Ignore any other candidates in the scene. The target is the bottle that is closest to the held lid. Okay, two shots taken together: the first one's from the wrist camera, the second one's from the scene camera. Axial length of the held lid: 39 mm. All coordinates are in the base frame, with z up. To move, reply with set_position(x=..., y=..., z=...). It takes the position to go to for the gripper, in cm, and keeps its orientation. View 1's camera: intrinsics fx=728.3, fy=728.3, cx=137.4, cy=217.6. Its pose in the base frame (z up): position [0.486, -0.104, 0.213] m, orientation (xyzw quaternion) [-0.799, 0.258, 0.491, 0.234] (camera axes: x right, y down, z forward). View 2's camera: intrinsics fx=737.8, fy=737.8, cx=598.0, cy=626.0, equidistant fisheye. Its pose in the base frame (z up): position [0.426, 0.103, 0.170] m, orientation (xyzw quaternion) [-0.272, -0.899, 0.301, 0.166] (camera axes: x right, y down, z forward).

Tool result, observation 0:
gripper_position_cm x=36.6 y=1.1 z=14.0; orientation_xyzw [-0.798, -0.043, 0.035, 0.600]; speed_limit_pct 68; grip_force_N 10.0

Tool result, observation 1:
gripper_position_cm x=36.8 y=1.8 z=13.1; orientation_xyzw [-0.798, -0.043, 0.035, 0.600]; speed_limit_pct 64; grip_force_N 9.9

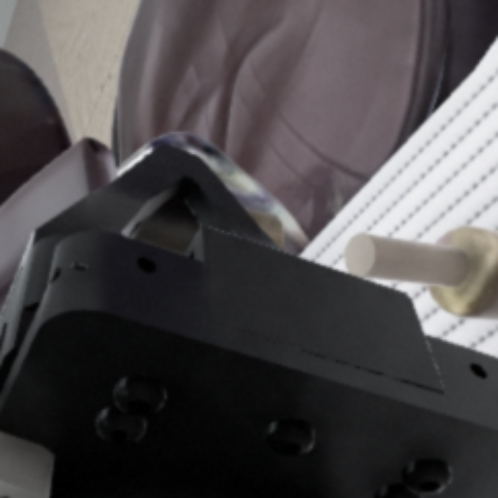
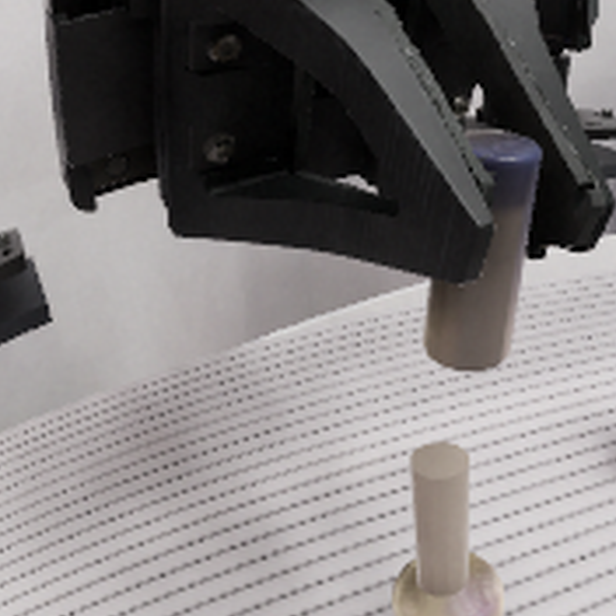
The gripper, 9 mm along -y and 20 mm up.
set_position(x=36.8, y=0.9, z=15.1)

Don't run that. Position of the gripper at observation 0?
x=36.6 y=1.1 z=14.0

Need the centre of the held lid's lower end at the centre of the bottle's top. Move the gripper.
set_position(x=37.2, y=1.5, z=10.5)
